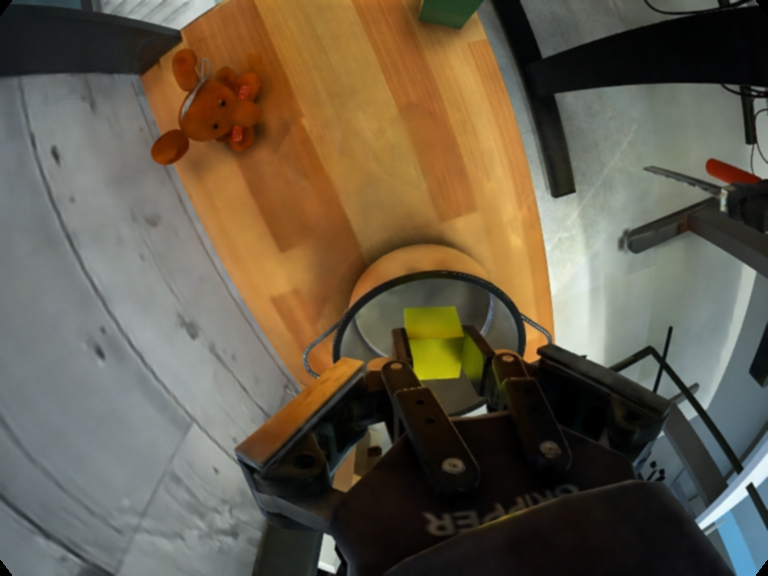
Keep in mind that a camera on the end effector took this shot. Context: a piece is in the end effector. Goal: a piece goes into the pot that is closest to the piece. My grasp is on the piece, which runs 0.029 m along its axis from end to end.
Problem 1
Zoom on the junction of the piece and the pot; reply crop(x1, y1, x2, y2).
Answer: crop(150, 70, 610, 530)
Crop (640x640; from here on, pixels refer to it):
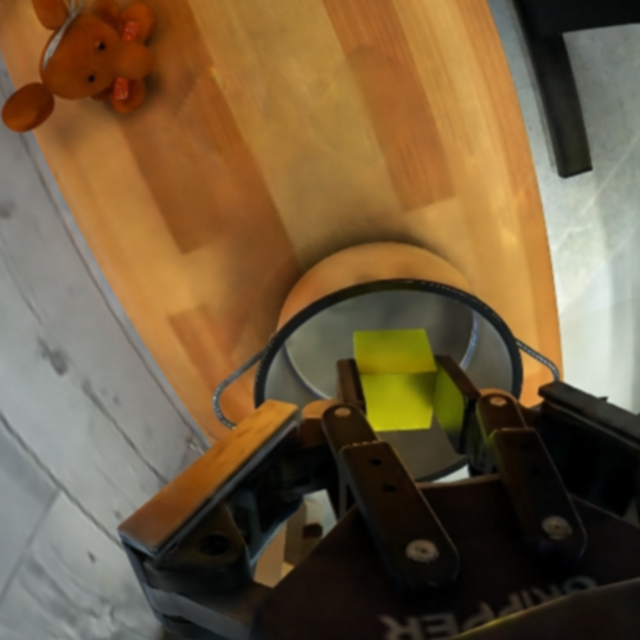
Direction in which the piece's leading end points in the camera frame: [0.02, -0.48, 0.88]
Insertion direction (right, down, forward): [0.01, -0.47, 0.88]
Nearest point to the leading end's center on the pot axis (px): [392, 410]
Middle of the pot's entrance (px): [391, 406]
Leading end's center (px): [388, 358]
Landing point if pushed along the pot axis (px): [387, 354]
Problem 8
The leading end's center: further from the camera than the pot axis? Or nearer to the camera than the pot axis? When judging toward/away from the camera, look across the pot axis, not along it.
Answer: Nearer
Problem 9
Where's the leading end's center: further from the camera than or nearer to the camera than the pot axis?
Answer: Nearer
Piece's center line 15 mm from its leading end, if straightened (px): [392, 379]
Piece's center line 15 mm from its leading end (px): [392, 379]
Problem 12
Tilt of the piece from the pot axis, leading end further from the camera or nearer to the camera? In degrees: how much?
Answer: 1 degree nearer
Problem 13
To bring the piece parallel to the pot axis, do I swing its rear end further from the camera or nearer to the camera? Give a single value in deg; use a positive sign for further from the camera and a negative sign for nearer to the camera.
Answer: -1
